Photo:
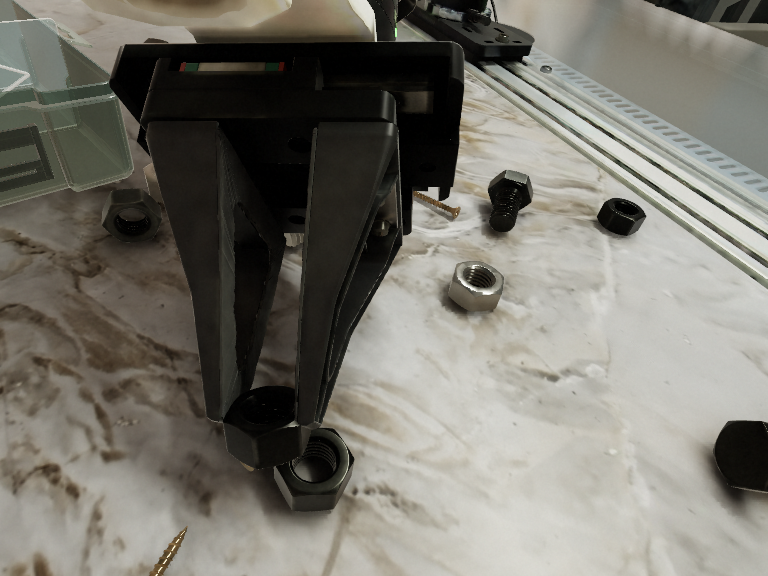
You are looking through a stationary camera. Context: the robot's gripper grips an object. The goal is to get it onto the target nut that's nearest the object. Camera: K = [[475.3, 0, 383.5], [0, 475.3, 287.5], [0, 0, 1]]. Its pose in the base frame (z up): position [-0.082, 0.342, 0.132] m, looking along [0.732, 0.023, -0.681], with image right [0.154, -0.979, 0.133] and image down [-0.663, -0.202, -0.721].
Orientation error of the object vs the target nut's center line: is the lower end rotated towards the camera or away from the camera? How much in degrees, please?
22° towards
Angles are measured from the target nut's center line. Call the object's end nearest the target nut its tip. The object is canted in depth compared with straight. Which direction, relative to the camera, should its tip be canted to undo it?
Away from the camera
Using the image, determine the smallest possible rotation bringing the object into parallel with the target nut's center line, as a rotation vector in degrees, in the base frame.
[10, -20, 0]
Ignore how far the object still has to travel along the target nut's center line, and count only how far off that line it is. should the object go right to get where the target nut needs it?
yes
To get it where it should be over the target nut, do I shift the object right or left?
right
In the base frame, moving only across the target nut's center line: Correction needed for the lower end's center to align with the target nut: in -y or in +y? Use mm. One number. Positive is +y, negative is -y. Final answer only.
-12.5
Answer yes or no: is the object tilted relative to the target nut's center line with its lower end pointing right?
yes
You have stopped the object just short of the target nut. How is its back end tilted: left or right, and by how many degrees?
Left, 4°
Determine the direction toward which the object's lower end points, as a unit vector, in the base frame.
[-0.34, -0.18, -0.92]
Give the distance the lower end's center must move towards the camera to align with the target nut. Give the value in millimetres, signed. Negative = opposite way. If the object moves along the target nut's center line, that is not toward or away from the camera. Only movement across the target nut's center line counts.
2.5
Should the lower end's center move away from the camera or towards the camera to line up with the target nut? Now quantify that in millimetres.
2.5 mm towards
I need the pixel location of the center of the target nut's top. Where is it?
[315, 458]
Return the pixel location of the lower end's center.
[271, 441]
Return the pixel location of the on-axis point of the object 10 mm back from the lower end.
[268, 412]
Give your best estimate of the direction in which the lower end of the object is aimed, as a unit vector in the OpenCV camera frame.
[0.00, 0.93, 0.38]
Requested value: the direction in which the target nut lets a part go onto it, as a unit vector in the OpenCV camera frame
[-0.13, 0.72, 0.68]
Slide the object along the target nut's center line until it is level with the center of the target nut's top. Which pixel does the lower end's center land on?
[272, 452]
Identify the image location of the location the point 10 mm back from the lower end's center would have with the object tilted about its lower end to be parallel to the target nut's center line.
[270, 422]
